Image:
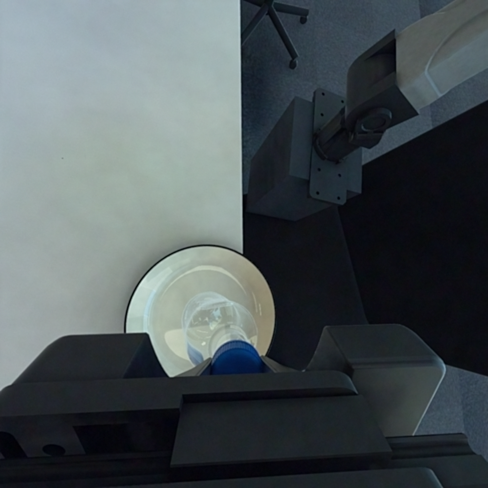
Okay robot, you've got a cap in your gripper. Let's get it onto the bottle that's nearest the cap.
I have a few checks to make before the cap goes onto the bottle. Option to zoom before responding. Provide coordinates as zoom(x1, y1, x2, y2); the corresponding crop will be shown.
zoom(180, 300, 280, 400)
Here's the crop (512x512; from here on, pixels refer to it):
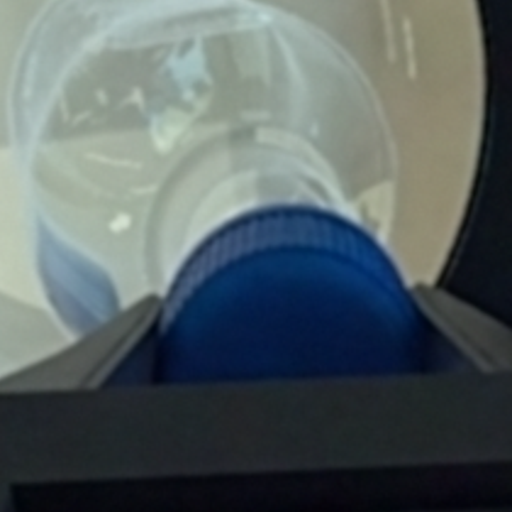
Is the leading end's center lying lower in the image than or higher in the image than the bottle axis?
Lower
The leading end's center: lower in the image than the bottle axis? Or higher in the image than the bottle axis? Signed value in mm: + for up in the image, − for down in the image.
-2
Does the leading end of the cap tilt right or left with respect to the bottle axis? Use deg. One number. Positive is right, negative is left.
+14
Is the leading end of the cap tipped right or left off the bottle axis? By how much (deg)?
Right, 14°
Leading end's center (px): [287, 336]
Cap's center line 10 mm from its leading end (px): [288, 372]
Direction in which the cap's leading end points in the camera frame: [-0.05, 0.12, 0.99]
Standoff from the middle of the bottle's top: 14 mm
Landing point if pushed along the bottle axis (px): [259, 294]
